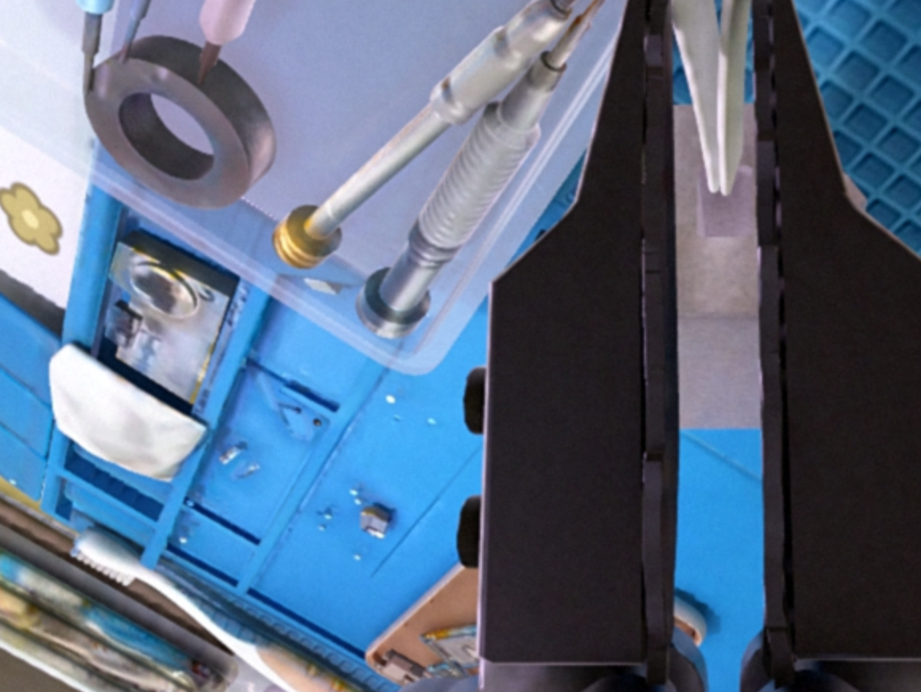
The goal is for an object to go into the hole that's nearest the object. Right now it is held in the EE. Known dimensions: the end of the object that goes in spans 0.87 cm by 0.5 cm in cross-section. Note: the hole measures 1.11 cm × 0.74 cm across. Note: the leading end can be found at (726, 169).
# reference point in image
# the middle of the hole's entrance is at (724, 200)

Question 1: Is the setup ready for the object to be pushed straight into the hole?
No. Tilt the object's back end 4 degrees to the far side, pivoting on its leading end. Turn it 15 degrees counterclockwise, as seen from its back end. Shift the object 3 mm to the near side. Then guide it straight in.
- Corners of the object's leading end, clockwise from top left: (722, 143), (743, 147), (729, 196), (707, 191)
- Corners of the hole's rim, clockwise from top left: (697, 166), (751, 165), (753, 236), (696, 237)
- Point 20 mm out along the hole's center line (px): (718, 113)
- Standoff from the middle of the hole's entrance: 3 mm
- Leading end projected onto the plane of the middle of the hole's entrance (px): (726, 180)
